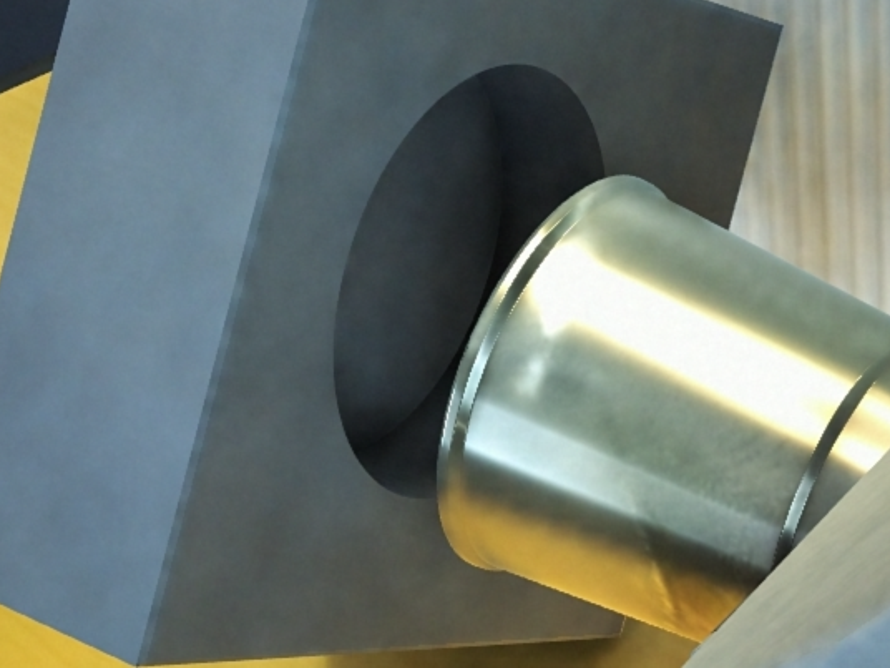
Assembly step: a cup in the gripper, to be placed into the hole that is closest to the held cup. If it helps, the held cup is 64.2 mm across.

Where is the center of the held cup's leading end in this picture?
(557,371)
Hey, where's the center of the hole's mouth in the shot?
(478,283)
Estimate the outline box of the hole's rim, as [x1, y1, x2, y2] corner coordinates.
[333, 65, 606, 499]
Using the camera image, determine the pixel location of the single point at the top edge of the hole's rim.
(548,71)
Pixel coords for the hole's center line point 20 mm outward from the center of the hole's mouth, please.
(585,318)
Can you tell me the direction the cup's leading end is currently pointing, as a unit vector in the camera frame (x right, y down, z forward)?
[-0.81, -0.34, 0.48]
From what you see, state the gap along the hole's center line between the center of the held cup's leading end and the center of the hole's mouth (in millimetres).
11.1
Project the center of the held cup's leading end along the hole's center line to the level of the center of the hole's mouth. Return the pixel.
(499,351)
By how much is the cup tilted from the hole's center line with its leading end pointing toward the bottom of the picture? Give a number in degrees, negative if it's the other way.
-5
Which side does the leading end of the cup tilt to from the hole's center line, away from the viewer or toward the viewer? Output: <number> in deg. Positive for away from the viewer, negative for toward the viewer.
-6
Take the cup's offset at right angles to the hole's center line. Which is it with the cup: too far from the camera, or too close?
Too far from the camera, 11.8 mm.
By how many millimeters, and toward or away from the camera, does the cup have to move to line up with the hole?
11.8 mm toward the camera.
